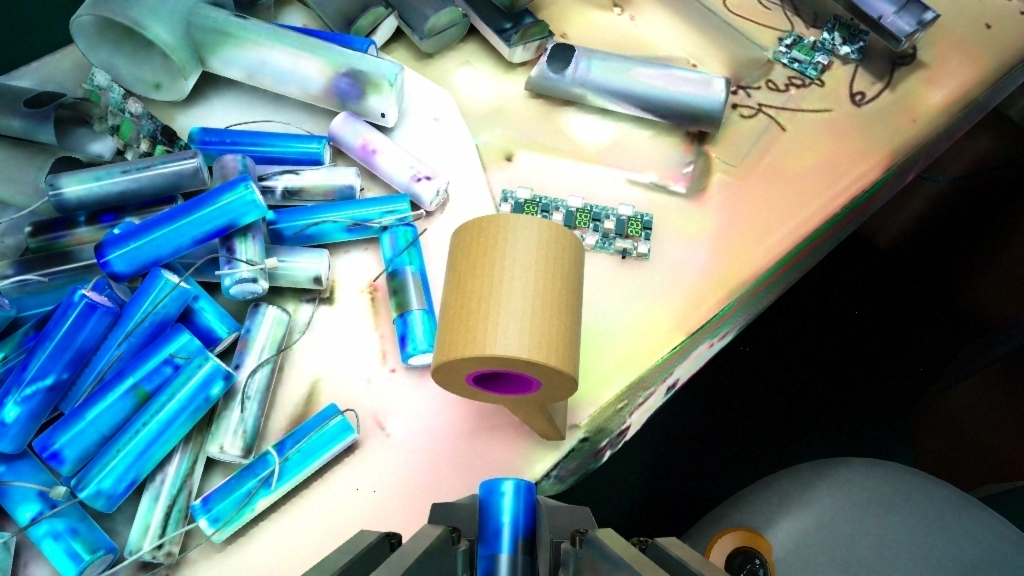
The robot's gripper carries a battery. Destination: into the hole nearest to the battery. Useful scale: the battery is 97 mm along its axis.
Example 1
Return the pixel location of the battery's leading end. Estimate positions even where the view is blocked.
(507, 484)
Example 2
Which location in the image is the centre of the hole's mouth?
(503, 383)
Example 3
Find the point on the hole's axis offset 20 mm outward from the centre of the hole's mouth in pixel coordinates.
(497, 443)
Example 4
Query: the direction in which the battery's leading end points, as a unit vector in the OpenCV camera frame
[0.02, -0.87, 0.50]
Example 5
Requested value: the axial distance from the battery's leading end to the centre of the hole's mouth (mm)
32 mm
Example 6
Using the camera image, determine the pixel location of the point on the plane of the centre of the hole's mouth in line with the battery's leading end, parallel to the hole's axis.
(516, 385)
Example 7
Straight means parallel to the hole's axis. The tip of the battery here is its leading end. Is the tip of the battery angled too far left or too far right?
Too far left
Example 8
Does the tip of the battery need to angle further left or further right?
Further right
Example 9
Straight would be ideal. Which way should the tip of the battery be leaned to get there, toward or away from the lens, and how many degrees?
Toward the lens, 3°
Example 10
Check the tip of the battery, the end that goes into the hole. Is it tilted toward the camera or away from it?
Away from it
